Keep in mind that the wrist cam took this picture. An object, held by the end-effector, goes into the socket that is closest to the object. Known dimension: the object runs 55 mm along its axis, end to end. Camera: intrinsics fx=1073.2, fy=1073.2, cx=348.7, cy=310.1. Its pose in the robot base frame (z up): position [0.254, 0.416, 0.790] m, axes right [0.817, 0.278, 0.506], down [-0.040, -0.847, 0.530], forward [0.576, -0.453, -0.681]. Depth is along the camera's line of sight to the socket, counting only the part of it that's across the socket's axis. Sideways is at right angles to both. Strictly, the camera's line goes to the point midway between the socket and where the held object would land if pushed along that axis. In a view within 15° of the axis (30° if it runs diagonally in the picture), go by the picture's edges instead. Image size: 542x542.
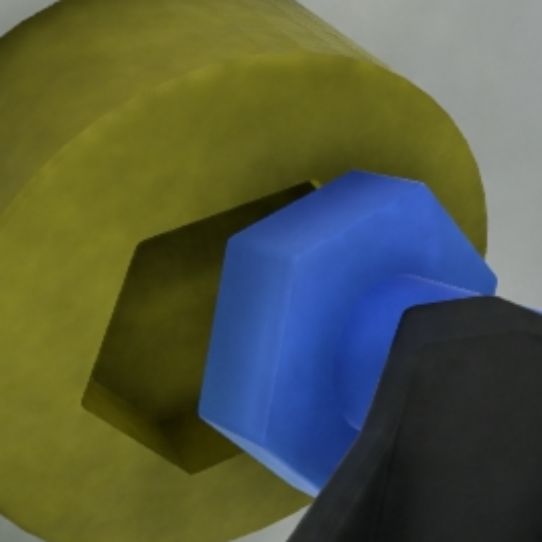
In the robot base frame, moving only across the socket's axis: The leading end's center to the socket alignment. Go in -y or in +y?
-y
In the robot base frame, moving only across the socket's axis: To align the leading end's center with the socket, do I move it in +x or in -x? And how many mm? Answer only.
-x, 6.7 mm
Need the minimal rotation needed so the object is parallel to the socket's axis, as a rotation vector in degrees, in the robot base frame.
[19, -9, 0]
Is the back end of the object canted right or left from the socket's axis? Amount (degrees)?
Right, 20 deg
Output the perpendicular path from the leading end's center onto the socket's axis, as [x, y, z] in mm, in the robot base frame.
[-6.7, -5.9, 0.0]
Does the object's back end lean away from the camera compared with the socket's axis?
No
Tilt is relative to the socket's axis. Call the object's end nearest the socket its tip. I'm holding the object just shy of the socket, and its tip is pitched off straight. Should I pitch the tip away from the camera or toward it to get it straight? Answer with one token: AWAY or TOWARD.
TOWARD
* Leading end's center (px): (322, 330)
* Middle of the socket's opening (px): (249, 336)
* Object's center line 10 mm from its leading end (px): (369, 346)
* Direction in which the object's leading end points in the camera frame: [-0.69, -0.22, 0.69]
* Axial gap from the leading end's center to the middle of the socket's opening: 8.2 mm
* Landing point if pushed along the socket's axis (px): (296, 302)
